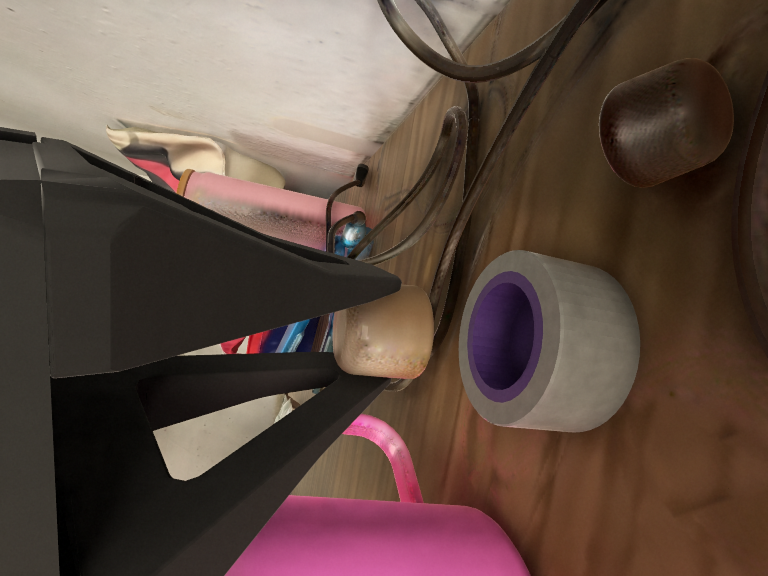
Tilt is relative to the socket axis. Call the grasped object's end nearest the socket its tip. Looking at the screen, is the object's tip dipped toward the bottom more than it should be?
No
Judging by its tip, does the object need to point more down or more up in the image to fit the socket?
down
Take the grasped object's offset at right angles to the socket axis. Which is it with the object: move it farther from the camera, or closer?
Move it closer to the camera, 4.0 mm.
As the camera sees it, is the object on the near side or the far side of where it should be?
the far side
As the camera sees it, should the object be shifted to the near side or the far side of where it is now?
the near side
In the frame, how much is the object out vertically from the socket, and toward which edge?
2.8 mm, toward the bottom edge
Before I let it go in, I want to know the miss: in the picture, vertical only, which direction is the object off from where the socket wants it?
Down
